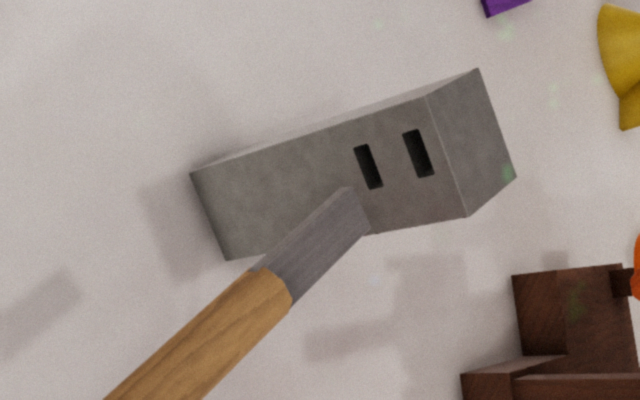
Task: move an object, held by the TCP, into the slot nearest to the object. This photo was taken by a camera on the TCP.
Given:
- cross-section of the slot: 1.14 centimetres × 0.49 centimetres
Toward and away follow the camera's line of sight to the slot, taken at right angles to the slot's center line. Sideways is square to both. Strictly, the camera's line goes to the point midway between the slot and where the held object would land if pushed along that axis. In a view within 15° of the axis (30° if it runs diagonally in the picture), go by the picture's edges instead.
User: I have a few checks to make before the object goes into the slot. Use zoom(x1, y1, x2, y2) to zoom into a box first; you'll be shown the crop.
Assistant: zoom(200, 100, 470, 370)
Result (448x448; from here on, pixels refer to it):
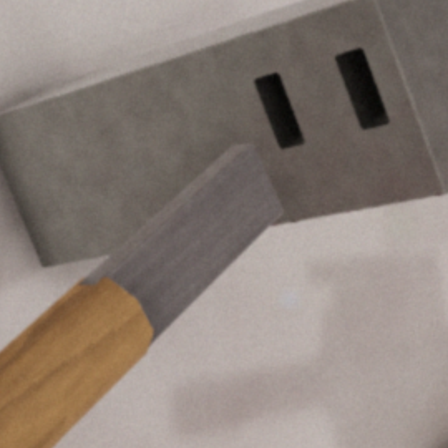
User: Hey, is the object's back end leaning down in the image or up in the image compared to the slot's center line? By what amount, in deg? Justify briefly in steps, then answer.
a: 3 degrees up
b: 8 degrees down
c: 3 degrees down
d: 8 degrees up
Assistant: Leading end at (259, 177)
30 mm back along its center line: (104, 324)
If it were straight, that would be at (101, 281)
The difference has a component of 38.7 px down in the image
At about 9.39 px/mm, that's 38.7 / 9.39 = 4.1 mm
Its back end leans asin(4.1 / 30) = 8° that way, so its leading end points up in the image
So: b
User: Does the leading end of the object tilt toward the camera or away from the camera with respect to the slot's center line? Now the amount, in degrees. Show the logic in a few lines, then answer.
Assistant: If it were straight, the object would be seen about 42° from end-on
It's seen about 50° from end-on
Its back end leans 50 - 42 = 8° away from the camera, so its leading end points toward the camera
So: toward, 8 degrees
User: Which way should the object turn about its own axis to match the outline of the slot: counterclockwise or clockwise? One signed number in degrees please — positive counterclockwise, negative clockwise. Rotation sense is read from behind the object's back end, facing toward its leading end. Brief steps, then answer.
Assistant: Across its leading end, its midline runs from (243, 142) to (275, 211)
Matched to the slot, that would run from (240, 143) to (277, 211)
So it's rolled about 5° clockwise
So: 5
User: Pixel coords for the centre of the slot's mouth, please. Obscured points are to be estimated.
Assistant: (362, 89)
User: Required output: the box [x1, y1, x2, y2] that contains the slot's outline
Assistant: [334, 47, 390, 130]
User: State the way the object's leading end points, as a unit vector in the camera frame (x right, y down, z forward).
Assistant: [0.59, -0.52, 0.62]
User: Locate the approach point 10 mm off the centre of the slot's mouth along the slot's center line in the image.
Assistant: (325, 112)
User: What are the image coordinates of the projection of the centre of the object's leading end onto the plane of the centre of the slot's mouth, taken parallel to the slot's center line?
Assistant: (372, 103)
